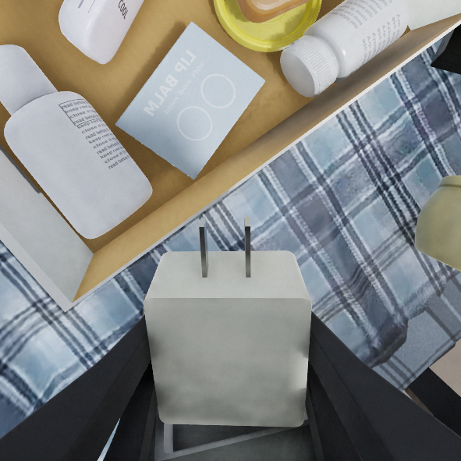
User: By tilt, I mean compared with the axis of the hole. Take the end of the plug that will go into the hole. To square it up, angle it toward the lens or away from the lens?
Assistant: Away from the lens
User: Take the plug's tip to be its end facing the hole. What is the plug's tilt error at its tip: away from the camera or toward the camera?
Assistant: The tip is off by 8° toward the camera.
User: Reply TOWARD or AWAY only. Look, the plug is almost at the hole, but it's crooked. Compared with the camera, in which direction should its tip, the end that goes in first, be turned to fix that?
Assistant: AWAY
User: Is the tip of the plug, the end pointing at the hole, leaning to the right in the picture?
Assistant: No
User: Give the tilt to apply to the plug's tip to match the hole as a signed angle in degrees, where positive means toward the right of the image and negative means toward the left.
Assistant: +2°
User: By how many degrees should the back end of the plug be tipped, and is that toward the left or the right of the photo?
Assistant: 2°, toward the left.
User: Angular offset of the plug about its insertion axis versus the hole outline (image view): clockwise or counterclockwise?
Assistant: clockwise
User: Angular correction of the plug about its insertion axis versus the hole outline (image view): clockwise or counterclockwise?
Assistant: counterclockwise
